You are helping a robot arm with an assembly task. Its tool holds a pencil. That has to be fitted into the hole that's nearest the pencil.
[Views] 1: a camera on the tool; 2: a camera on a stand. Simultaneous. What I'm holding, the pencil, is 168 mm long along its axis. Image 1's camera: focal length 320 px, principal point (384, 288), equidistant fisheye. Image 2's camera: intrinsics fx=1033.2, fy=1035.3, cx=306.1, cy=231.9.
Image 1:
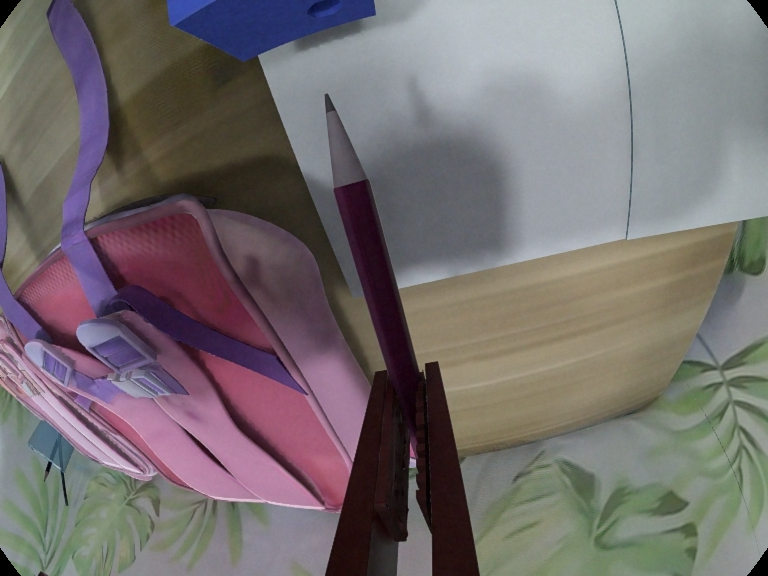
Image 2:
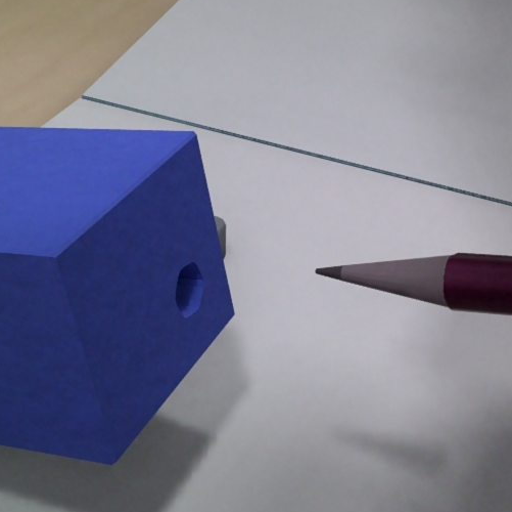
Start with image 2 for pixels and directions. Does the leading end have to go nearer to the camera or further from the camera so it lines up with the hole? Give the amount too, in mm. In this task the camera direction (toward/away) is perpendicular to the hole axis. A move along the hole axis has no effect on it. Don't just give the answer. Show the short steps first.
Image 2: leading end at (316, 271), hole at (189, 289)
Image 1: leading end at (326, 94), hole at (324, 8)
Let g be the gap along the axis, d the offset away from image 2's camera, and s the offset downward in image 2
s ≈ -4.7 mm
In image 2 it looks 18.6 mm out along the axis: 0.87 g + 0.5 d + 0.01 s = 18.6
In image 1 it looks -4.9 mm across the axis (right is positive): 0.88 d - 0.48 s = -4.9
Solving: g = 26.1 mm, d = -8.1 mm
Answer: Further, 8.1 mm

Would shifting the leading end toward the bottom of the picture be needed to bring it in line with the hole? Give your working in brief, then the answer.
Leading end at (316, 271), hole at (189, 289)
Gap along the axis ≈ 26.2 mm
Pushed straight in, it lands at (166, 258)
Its miss has a component of 28.8 px toward the top of the picture
Scale that way ≈ 6.1 px/mm
Offset = 28.8 / 6.1 = 4.7 mm
Answer: Yes

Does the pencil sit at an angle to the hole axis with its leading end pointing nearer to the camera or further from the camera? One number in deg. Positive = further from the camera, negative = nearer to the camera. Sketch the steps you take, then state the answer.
Leading end at (316, 271)
20 mm back along its center line: (444, 280)
If it were straight, that would be at (444, 281)
The difference has a component of 0.4 px nearer to the camera
At about 1.96 px/mm, that's 0.4 / 1.96 = 0.2 mm
Its back end leans asin(0.2 / 20) = 1° that way, so its leading end points further from the camera
Answer: 1
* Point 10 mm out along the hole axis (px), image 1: (334, 39)
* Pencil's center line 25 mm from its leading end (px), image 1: (355, 200)
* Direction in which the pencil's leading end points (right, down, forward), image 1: [-0.25, -0.90, -0.35]
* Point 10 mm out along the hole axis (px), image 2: (242, 294)
